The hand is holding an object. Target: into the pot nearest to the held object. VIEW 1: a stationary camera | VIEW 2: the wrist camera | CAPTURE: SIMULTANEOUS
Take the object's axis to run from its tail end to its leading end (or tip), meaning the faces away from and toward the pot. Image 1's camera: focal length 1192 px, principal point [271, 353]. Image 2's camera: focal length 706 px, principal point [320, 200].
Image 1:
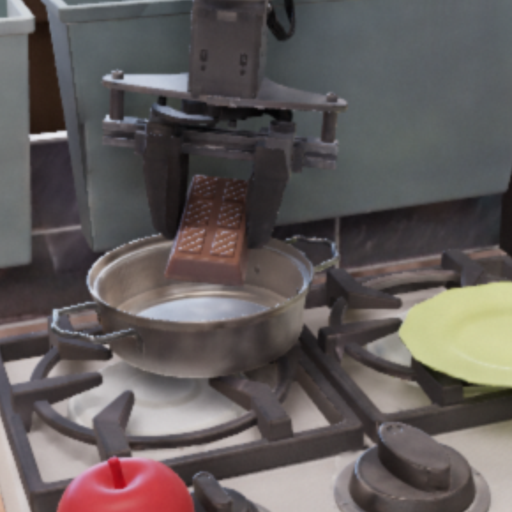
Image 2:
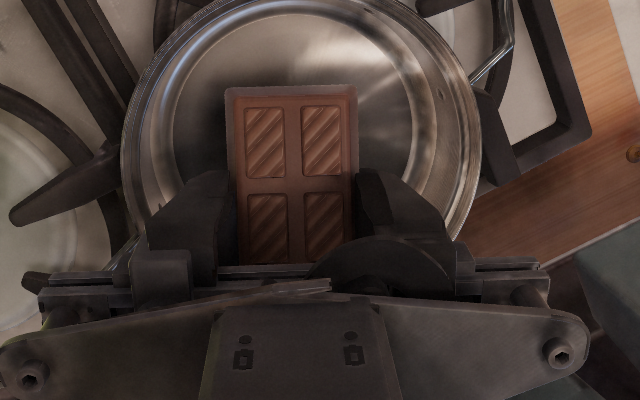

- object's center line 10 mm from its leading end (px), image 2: [295, 226]
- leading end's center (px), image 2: [295, 219]
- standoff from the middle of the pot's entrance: 12.6 mm
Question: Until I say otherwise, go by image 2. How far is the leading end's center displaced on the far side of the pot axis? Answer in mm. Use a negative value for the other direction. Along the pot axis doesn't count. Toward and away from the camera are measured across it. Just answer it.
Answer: 8.3
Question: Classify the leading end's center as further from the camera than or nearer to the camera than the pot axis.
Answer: further
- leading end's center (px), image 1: [214, 237]
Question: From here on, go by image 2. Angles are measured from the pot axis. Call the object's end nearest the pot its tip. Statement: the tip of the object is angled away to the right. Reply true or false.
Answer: true
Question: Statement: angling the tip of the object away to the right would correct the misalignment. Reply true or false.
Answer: false
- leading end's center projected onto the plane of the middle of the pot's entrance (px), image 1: [215, 263]
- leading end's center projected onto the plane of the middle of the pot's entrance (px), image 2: [290, 203]
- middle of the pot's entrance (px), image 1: [200, 272]
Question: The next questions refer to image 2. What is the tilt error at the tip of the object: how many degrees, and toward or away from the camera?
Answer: 13.5° away from the camera
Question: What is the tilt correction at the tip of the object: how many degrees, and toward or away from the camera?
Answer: 13.5° toward the camera
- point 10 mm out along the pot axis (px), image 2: [312, 178]
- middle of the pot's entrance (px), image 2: [308, 166]
